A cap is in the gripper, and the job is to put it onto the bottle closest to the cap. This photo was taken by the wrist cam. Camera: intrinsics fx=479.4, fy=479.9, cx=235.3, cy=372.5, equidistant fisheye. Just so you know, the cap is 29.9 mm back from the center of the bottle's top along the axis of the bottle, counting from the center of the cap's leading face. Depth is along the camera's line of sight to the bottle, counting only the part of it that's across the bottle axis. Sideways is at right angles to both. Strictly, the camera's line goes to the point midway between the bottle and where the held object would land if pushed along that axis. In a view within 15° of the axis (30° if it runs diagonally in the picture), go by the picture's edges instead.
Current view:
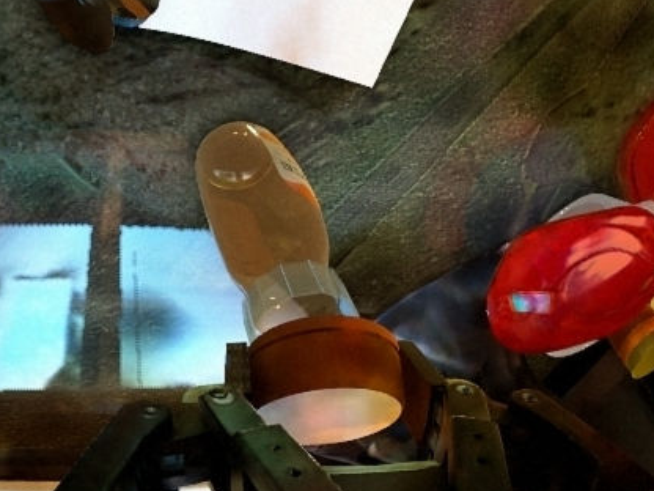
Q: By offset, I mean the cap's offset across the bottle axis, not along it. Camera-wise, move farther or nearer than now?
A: Farther
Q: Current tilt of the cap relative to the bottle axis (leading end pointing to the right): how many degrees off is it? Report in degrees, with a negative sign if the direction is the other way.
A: 13
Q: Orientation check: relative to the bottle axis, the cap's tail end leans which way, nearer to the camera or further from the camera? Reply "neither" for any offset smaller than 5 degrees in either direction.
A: further
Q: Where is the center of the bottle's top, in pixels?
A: [305, 334]
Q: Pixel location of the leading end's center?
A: [320, 356]
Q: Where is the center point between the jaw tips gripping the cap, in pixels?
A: [317, 361]
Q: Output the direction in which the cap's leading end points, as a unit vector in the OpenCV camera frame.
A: [-0.01, -0.88, 0.47]
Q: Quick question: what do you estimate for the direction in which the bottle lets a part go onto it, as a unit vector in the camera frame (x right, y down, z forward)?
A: [-0.17, -0.75, 0.64]
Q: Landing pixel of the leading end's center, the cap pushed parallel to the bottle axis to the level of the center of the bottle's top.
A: [298, 300]
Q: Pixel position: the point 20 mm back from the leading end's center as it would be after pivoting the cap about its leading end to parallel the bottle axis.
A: [338, 402]
